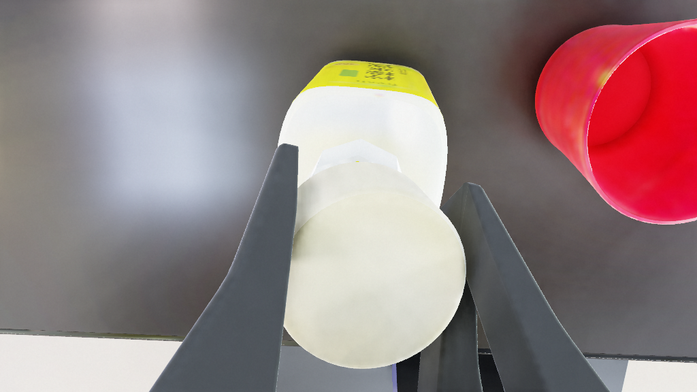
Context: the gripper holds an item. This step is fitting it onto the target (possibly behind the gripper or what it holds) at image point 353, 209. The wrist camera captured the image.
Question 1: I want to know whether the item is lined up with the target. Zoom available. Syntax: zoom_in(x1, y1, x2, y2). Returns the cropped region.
zoom_in(150, 60, 440, 350)
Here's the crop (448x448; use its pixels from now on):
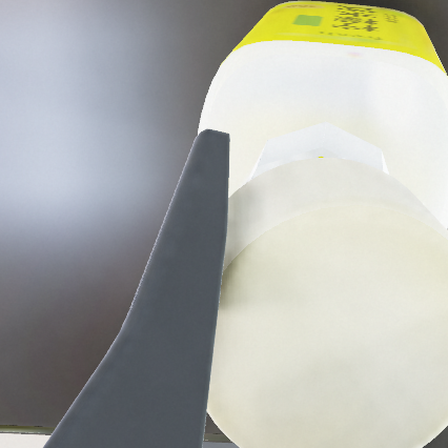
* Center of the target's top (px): (314, 231)
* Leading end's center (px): (319, 282)
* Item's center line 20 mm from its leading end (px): (345, 345)
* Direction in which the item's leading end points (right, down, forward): [-0.13, -0.27, 0.95]
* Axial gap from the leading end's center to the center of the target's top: 28 mm
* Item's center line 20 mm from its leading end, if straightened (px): (311, 356)
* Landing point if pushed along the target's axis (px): (326, 212)
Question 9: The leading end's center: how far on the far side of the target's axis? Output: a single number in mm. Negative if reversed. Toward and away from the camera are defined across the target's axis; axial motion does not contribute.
-3
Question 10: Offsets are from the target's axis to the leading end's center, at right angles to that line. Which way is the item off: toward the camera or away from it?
Toward the camera, 3 mm.
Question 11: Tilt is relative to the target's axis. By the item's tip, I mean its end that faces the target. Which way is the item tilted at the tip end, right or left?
Left
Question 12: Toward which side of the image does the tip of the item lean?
Left
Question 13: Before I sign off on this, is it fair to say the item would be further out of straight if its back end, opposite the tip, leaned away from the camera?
No
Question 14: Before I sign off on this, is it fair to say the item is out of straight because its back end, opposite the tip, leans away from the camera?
No
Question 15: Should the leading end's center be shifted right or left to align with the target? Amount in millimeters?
Left, 2 mm
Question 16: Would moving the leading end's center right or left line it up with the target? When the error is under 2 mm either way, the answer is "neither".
neither
